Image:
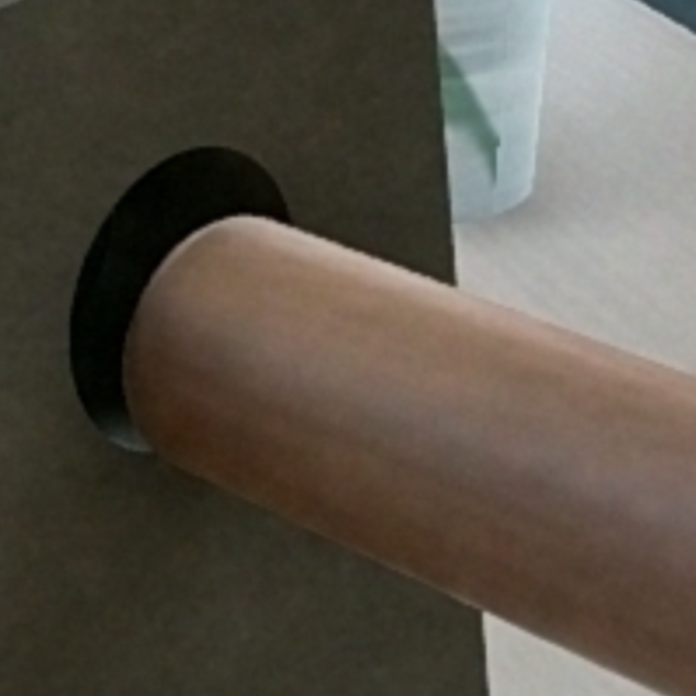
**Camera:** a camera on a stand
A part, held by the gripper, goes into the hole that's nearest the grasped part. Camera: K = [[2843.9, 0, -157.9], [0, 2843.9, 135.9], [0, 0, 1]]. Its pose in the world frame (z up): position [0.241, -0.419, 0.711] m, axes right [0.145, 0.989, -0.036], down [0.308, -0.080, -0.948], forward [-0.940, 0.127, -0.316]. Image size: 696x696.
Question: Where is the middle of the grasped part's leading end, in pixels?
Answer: [208, 335]
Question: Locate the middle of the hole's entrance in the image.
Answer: [185, 300]
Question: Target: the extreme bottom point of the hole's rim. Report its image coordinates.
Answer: [128, 448]
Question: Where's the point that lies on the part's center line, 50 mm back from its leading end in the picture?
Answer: [639, 517]
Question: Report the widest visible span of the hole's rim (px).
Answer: 316 px
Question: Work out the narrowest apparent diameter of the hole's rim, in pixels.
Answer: 209 px
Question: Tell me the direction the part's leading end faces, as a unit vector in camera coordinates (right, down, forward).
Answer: [-0.61, -0.24, 0.75]
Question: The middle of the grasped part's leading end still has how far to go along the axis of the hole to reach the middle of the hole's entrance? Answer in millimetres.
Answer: 1.9 mm
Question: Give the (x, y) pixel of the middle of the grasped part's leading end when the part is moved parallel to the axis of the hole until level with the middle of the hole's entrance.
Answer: [194, 330]
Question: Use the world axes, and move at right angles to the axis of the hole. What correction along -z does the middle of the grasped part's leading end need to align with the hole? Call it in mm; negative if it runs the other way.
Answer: -3.4
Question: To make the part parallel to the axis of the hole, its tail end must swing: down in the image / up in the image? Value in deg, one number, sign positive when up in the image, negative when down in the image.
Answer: +1.2
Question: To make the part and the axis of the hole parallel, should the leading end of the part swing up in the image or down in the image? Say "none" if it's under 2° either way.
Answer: none
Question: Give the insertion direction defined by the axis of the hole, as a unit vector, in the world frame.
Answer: [-0.87, -0.50, 0.00]
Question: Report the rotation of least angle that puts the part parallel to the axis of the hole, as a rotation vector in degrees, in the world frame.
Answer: [0, -1, 1]
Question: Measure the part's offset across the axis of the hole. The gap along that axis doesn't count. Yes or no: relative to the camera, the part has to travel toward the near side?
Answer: Yes
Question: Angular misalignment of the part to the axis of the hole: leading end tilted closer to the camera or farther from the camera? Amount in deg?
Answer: Farther, 0.3°
